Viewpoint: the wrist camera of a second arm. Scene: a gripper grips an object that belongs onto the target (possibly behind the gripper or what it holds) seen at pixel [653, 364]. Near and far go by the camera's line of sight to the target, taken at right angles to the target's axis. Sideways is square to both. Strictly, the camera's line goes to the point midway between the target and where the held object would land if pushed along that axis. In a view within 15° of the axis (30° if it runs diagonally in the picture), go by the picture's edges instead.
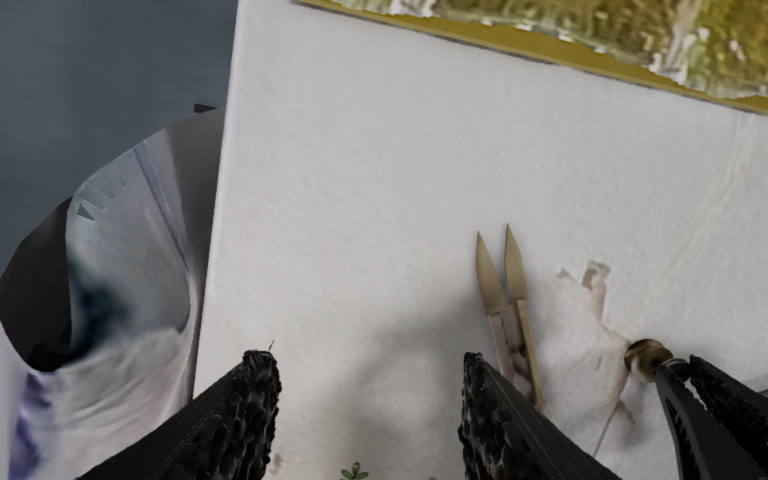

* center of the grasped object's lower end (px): (672, 369)
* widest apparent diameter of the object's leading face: 33 px
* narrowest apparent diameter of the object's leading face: 21 px
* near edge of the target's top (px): (639, 352)
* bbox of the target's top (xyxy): [631, 346, 674, 383]
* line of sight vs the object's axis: 54°
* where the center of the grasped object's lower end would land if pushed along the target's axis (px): (667, 364)
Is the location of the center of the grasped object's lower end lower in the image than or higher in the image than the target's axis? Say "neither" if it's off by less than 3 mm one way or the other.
higher
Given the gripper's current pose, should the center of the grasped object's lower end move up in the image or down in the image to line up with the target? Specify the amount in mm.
down, 5 mm
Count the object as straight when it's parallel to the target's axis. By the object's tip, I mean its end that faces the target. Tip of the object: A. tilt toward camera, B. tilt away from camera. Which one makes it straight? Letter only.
B
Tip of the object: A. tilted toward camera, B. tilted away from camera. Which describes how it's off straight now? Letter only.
A
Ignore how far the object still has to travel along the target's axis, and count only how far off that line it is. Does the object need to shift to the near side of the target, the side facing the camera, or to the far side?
near
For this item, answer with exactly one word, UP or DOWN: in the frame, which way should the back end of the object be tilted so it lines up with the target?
UP
